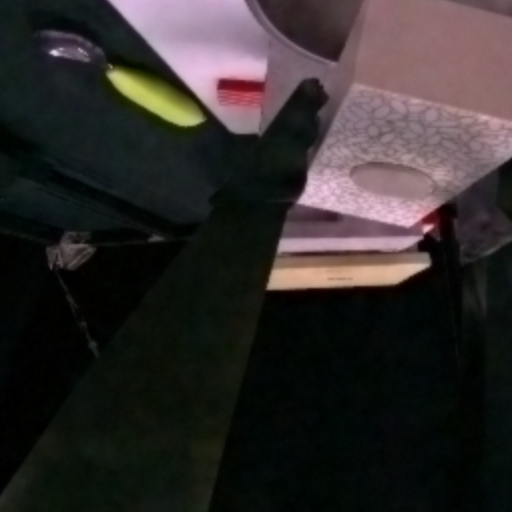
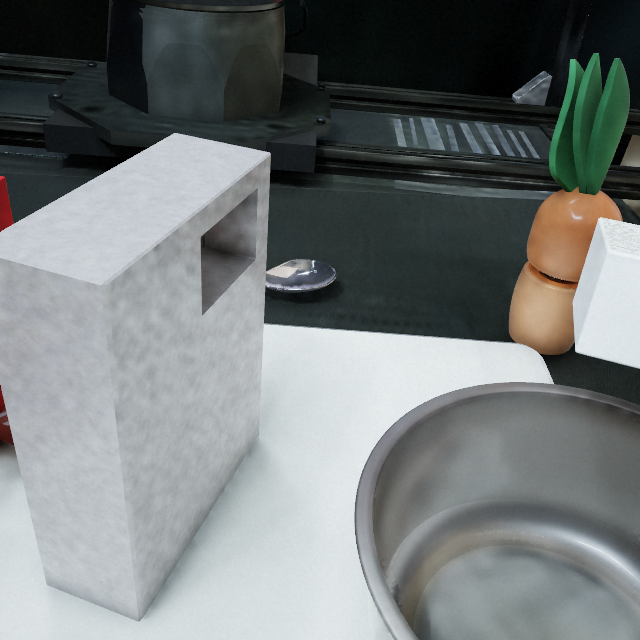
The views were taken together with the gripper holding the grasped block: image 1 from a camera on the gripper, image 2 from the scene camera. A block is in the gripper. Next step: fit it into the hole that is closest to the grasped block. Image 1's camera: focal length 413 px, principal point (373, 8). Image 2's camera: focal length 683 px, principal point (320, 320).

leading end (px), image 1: (357, 174)
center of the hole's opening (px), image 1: (308, 195)
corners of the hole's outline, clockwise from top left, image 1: (273, 169), (343, 171), (343, 221), (268, 221)
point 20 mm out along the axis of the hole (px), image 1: (313, 182)
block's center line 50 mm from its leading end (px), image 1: (407, 100)
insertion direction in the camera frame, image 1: [-0.23, 0.62, 0.75]
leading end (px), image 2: (587, 280)
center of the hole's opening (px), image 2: (231, 249)
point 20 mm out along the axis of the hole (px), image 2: (298, 266)
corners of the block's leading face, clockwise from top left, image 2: (598, 216), (607, 250), (574, 353), (571, 303)
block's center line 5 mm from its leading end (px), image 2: (610, 285)
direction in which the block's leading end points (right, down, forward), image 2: [-0.94, -0.25, 0.24]
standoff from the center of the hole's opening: 90.3 mm
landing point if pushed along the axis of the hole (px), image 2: (222, 196)
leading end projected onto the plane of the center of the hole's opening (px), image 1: (318, 235)
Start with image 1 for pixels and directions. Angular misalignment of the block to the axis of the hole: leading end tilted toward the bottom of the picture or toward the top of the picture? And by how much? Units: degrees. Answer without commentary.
0°
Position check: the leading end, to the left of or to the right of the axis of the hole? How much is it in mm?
right, 6.4 mm
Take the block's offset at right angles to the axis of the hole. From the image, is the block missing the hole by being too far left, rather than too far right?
No
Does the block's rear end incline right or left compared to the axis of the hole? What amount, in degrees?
0°
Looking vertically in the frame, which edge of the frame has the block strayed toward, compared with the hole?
The bottom edge
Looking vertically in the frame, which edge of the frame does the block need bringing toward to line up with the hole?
The top edge
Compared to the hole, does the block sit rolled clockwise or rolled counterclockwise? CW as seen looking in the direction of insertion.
clockwise
